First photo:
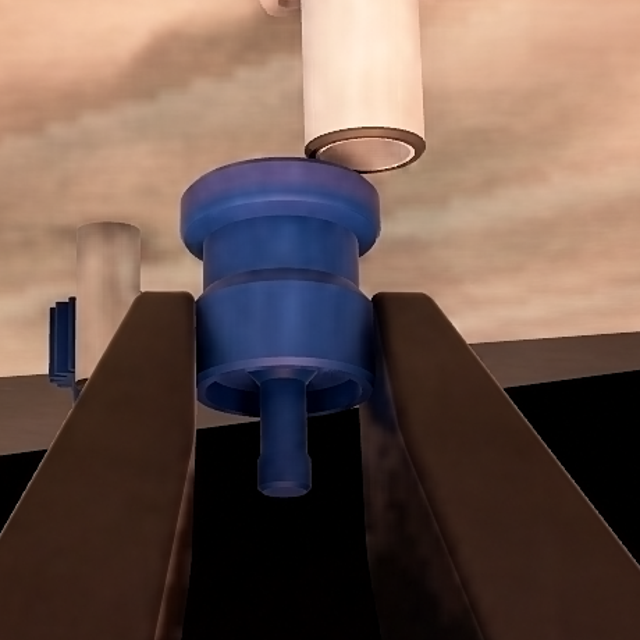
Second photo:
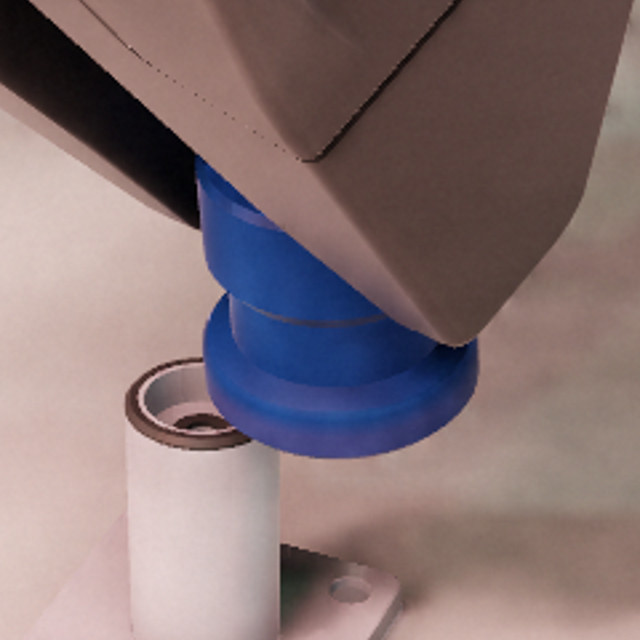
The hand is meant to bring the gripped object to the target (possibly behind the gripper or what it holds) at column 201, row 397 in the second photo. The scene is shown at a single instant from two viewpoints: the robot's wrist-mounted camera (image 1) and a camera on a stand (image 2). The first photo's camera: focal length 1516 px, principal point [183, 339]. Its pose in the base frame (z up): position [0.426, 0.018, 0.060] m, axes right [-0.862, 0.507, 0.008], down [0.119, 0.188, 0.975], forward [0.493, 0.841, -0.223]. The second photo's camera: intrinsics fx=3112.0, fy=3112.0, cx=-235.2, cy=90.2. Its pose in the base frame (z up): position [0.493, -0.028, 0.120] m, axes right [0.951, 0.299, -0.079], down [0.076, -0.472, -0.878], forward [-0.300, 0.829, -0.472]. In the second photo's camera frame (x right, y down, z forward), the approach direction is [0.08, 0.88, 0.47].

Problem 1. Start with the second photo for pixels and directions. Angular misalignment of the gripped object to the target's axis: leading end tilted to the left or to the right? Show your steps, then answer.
Leading end at [341, 376]
10 mm back along its center line: [331, 225]
If it were straight, that would be at [343, 215]
The difference has a component of 12.4 px to the left
At about 19.64 px/mm, that's 12.4 / 19.64 = 0.6 mm
Its back end leans asin(0.6 / 10) = 3° that way, so its leading end points to the right
=> Right
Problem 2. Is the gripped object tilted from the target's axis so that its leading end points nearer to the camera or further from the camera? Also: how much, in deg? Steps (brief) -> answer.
Leading end at [341, 376]
10 mm back along its center line: [331, 225]
If it were straight, that would be at [343, 215]
The difference has a component of 9.4 px nearer to the camera
At about 9.95 px/mm, that's 9.4 / 9.95 = 0.9 mm
Its back end leans asin(0.9 / 10) = 5° that way, so its leading end points further from the camera
=> Further, 5 degrees
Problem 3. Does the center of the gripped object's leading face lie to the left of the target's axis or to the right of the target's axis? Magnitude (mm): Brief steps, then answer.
Leading end at [341, 376], target at [201, 397]
Gap along the axis ≈ 1.5 mm
Pushed straight on, it lands at [341, 400]
Its miss has a component of 139.3 px to the right
Scale that way ≈ 18.82 px/mm
Offset = 139.3 / 18.82 = 7.4 mm
=> Right, 7.4 mm
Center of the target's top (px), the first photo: [365, 155]
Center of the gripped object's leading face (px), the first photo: [279, 198]
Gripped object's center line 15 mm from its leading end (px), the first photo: [282, 396]
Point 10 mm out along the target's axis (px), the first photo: [370, 294]
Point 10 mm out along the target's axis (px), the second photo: [199, 239]
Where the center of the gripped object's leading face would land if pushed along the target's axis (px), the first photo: [278, 178]
